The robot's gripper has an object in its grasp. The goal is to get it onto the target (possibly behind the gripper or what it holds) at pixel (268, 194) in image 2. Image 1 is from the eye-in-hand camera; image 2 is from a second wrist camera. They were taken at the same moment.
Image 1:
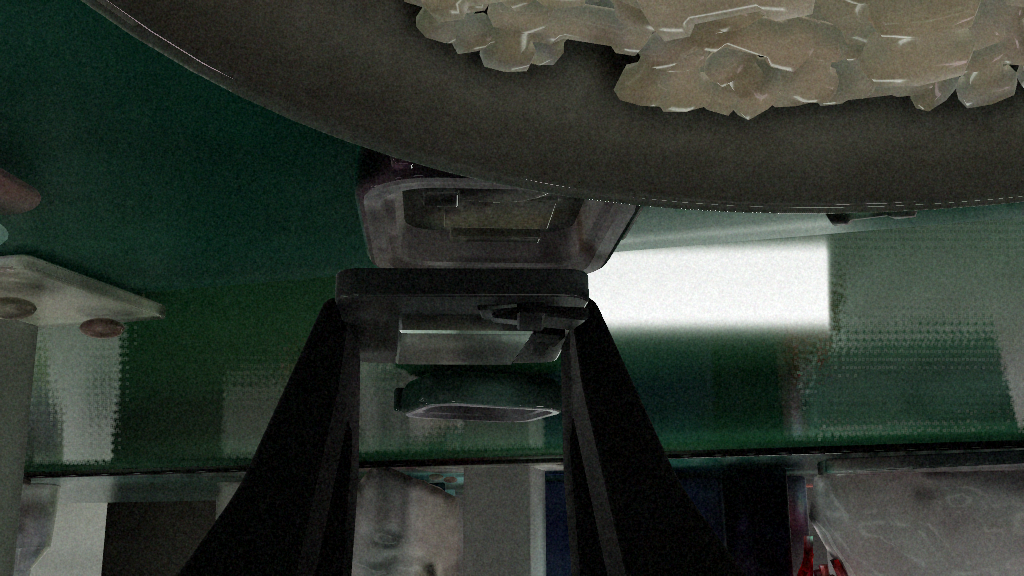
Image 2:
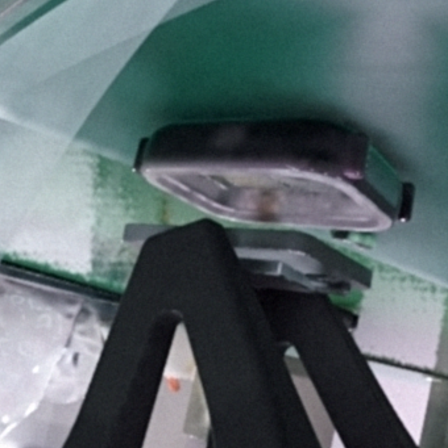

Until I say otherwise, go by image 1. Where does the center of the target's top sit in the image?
(494, 228)
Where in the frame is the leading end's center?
(460, 309)
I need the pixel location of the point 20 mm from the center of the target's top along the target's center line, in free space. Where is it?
(495, 375)
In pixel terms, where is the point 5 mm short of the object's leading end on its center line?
(460, 347)
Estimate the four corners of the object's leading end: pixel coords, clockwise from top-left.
(333, 267), (591, 268), (555, 341), (358, 341)
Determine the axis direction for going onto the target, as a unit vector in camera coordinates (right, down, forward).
[-0.01, -0.97, 0.25]
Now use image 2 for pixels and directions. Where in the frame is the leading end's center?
(249, 248)
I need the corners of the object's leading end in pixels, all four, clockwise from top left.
(118, 222), (305, 230), (378, 273), (211, 260)
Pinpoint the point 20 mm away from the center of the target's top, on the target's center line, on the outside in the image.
(246, 298)
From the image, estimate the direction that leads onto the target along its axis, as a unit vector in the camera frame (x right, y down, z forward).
[0.21, -0.96, 0.17]
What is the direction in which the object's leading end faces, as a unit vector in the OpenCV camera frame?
[0.19, -0.97, 0.18]
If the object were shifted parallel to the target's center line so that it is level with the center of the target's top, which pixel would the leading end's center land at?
(262, 186)
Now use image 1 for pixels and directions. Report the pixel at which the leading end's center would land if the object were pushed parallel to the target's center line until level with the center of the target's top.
(460, 224)
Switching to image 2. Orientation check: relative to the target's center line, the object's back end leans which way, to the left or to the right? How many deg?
Right, 1°
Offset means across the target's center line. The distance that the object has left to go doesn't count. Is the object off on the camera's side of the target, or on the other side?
the camera's side
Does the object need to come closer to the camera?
No.
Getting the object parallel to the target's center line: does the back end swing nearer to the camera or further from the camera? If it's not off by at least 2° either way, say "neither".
neither
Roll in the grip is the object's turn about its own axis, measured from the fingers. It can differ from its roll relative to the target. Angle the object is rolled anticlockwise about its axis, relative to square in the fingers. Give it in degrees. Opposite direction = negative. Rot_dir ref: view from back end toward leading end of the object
-1
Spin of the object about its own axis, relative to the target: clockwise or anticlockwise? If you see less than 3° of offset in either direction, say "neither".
neither
